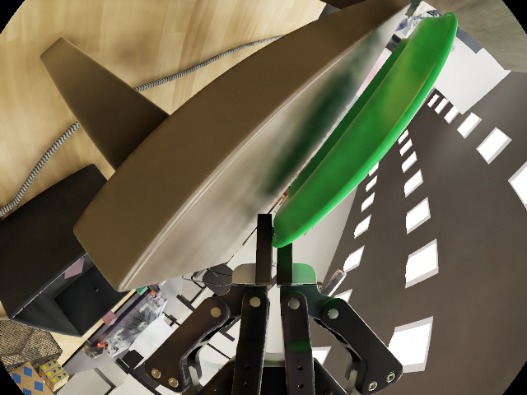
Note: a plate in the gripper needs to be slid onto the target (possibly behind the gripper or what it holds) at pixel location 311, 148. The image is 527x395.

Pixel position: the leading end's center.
(345, 115)

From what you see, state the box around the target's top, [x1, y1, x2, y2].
[120, 2, 412, 299]

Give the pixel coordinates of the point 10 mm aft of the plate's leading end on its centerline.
(358, 125)

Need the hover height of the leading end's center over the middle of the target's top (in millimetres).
6.2 mm

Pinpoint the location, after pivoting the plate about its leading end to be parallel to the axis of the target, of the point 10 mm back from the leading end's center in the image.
(358, 125)

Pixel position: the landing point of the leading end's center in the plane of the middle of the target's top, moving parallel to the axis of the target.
(337, 109)

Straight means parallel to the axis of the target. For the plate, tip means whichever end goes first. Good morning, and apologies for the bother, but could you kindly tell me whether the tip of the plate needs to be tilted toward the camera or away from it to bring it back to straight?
Away

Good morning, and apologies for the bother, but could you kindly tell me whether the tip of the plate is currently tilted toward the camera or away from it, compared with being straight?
Toward

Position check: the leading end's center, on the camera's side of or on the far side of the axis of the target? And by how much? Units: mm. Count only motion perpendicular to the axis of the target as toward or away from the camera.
Unclear from this view: probably between 29.0 mm to the camera's side and 4.0 mm to the camera's side. I'd look again from closer, or from another side.

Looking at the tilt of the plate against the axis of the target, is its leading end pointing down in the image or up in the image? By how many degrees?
Up, 1.4°

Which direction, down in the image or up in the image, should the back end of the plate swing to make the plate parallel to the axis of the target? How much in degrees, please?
Up, 1.4°

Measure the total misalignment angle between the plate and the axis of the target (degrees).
2.3°
